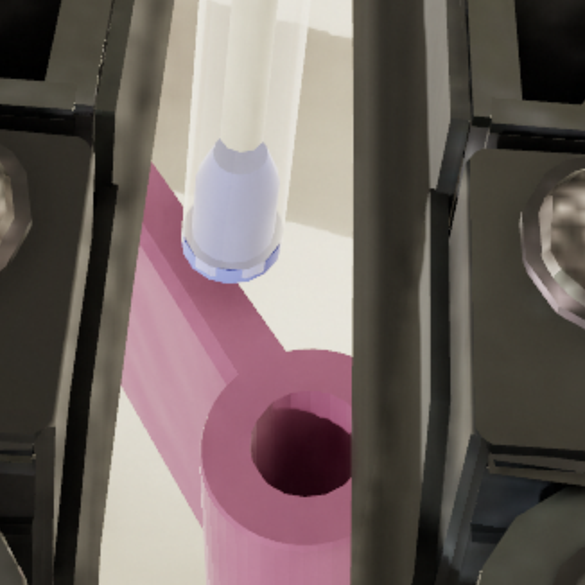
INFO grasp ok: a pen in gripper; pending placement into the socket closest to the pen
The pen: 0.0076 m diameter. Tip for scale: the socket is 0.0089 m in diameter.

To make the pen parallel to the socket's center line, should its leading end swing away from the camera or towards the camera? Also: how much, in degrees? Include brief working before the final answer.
If it were straight, the pen would be seen about 38° from end-on
It's seen about 37° from end-on
Its back end leans 38 - 37 = 1° towards the camera, so its leading end points away from the camera
Answer: towards, 1°
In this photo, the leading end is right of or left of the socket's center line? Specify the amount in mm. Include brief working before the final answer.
Leading end at (231, 249), socket at (308, 442)
Gap along the axis ≈ 13.7 mm
Pushed straight in, it lands at (235, 360)
Its miss has a component of 71.5 px left
Scale that way ≈ 12.84 px/mm
Offset = 71.5 / 12.84 = 5.6 mm
Answer: left, 5.6 mm
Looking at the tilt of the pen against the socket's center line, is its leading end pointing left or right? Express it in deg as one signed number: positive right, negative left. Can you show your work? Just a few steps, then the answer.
Leading end at (231, 249)
20 mm back along its center line: (248, 67)
If it were straight, that would be at (224, 65)
The difference has a component of 23.8 px right
At about 14.31 px/mm, that's 23.8 / 14.31 = 1.7 mm
Its back end leans asin(1.7 / 20) = 5° that way, so its leading end points left
Answer: -5
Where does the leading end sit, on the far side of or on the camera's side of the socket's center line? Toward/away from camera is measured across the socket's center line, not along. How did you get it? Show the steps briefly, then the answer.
Leading end at (231, 249), socket at (308, 442)
Gap along the axis ≈ 13.7 mm
Pushed straight in, it lands at (235, 360)
Its miss has a component of 86.5 px away from the camera
Scale that way ≈ 11.54 px/mm
Offset = 86.5 / 11.54 = 7.5 mm
Answer: far side
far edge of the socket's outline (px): (306, 390)
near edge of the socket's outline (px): (310, 497)
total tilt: 5°
